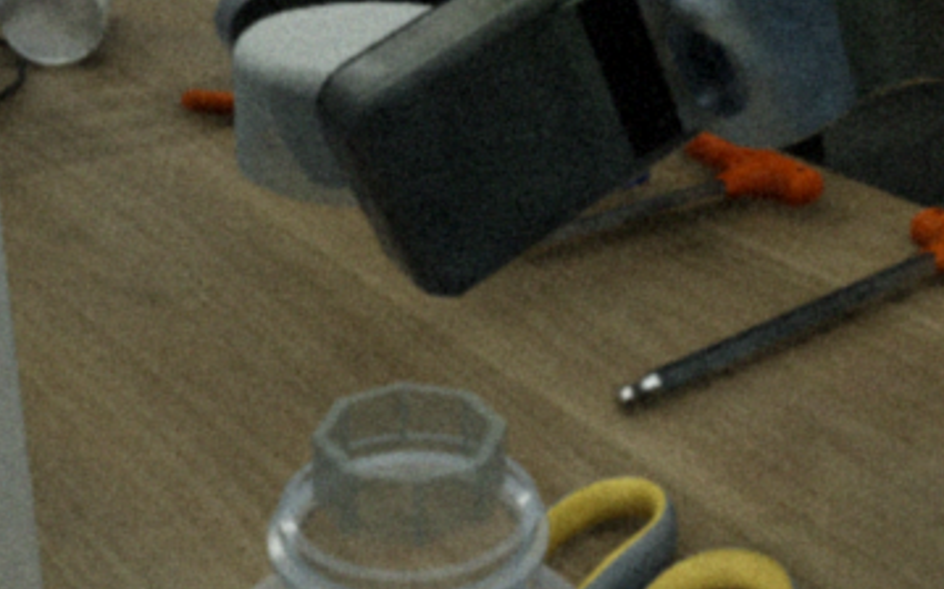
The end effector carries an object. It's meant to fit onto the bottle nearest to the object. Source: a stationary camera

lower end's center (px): (378, 154)
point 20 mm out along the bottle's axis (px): (411, 255)
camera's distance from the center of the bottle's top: 15.4 cm
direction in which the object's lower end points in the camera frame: [-0.06, 0.92, 0.40]

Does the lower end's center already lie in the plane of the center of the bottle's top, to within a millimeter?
no
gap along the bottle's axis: 0.033 m
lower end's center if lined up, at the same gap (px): (412, 136)
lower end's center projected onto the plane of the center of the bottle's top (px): (379, 455)

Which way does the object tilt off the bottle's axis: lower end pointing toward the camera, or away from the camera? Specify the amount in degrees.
away, 1°

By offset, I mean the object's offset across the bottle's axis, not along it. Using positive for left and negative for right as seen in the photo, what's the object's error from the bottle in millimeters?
+3 mm

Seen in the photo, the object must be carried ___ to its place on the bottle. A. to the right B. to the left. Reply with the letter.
A

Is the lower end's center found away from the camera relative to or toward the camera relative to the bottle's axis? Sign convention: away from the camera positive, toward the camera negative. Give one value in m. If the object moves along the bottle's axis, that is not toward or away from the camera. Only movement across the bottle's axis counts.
-0.005
